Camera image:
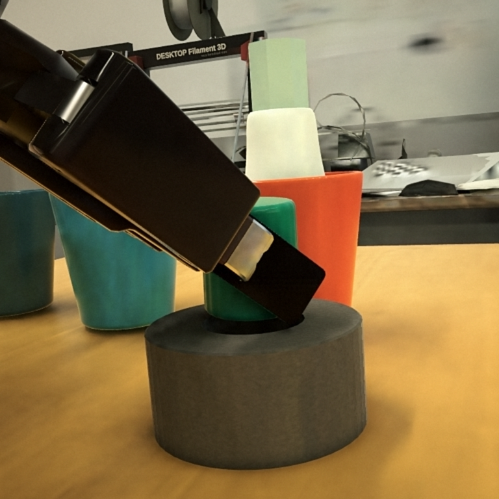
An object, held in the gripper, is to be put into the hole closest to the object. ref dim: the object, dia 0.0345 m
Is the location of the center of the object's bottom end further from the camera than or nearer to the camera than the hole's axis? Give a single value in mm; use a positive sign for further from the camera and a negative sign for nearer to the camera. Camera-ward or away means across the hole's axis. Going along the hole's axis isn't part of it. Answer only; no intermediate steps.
0

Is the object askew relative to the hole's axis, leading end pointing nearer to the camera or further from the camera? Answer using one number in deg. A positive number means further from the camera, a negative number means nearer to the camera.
3

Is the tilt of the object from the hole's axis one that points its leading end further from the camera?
yes
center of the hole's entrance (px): (252, 320)
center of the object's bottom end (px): (253, 307)
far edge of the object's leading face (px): (252, 295)
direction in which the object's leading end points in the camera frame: [0.05, 0.98, 0.19]
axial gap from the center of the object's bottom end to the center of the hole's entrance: 5 mm
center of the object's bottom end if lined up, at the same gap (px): (252, 308)
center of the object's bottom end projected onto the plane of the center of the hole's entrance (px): (253, 320)
